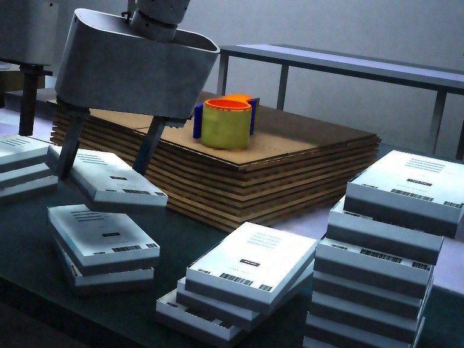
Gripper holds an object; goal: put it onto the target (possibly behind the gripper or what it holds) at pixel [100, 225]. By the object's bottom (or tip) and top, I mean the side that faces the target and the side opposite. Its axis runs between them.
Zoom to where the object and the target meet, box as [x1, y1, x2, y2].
[0, 140, 180, 320]
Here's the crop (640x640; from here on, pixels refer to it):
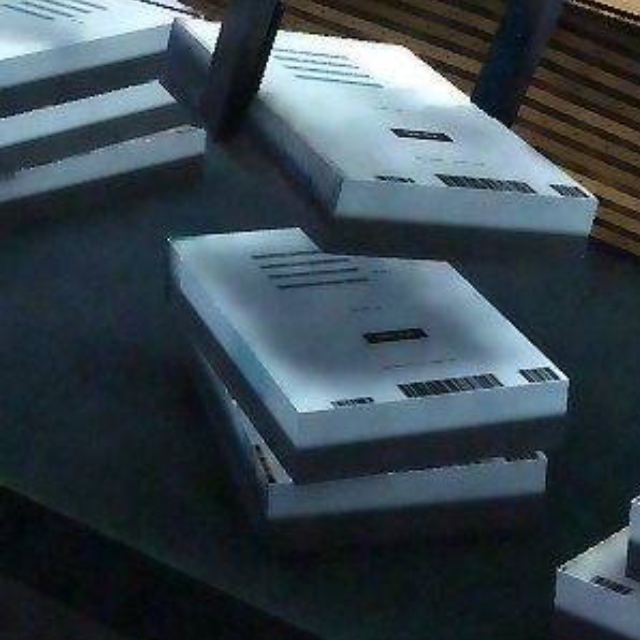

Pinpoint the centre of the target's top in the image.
(356,304)

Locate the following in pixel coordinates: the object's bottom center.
(359,172)

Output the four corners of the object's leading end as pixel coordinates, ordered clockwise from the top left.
(158,82), (387,107), (580,270), (324,254)

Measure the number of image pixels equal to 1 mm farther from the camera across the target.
1.1

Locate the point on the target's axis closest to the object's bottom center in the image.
(362,175)

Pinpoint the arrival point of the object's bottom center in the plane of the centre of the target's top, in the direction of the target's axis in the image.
(353,300)

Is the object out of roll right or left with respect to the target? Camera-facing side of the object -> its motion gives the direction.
Right

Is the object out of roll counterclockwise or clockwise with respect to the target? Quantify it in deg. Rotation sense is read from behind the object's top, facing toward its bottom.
Counterclockwise, 4°

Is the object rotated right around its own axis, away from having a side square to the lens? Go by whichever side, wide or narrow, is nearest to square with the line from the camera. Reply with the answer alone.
Yes

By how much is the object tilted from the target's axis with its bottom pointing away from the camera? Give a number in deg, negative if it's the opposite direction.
-1

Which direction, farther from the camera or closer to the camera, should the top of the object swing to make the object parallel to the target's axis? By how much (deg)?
Closer, 1°

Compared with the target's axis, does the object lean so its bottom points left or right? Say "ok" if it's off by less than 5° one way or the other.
Left

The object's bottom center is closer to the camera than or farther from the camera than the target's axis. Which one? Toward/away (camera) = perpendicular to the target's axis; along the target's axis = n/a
Farther

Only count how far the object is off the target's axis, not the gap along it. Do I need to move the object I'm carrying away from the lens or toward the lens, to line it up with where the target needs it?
I need to move it toward the lens.

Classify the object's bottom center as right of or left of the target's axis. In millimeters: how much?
Left, 1 mm
